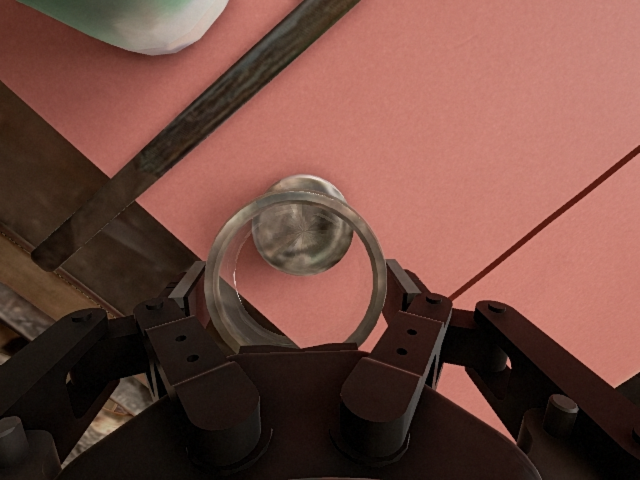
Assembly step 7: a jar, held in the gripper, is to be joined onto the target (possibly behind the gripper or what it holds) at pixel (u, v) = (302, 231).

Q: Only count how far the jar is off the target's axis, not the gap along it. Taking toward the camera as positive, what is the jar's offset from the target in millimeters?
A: -11.3 mm

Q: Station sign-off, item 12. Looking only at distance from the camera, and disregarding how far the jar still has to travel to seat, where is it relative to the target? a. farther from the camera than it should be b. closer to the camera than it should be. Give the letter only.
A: a

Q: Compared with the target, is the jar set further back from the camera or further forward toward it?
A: Further back

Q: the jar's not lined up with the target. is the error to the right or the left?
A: to the left

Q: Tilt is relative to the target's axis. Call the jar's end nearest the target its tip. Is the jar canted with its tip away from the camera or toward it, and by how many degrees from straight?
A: Tip away from the camera, 21°
